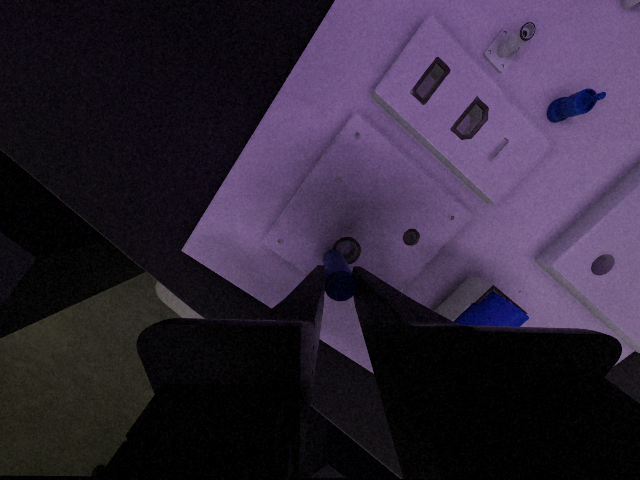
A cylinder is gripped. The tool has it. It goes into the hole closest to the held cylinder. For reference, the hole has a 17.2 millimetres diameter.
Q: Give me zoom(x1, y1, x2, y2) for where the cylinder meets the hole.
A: zoom(290, 210, 390, 310)
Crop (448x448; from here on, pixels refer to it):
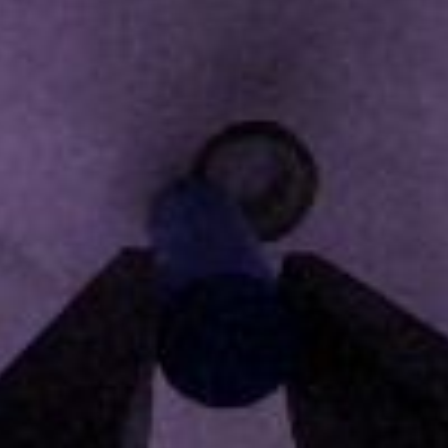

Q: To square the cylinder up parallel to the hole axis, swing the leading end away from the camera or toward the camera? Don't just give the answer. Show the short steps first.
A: Leading end at (193, 222)
30 mm back along its center line: (209, 281)
If it were straight, that would be at (209, 298)
The difference has a component of 15.2 px toward the camera
At about 6.96 px/mm, that's 15.2 / 6.96 = 2.2 mm
Its back end leans asin(2.2 / 30) = 4° that way, so its leading end points away from the camera
So: toward

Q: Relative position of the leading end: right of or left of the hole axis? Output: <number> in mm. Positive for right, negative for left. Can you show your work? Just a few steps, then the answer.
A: Leading end at (193, 222), hole at (252, 185)
Gap along the axis ≈ 2.8 mm
Pushed straight in, it lands at (191, 216)
Its miss has a component of 67.5 px left
Scale that way ≈ 5.9 px/mm
Offset = 67.5 / 5.9 = 11.4 mm
So: -11.4

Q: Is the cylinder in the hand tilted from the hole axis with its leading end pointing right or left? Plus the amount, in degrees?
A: left, 1°

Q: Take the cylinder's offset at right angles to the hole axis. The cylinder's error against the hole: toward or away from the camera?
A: Away

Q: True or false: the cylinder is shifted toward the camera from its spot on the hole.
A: False
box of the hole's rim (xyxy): [202, 136, 303, 233]
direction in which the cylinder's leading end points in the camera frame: [-0.01, -0.16, 0.99]
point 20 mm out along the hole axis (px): (271, 225)
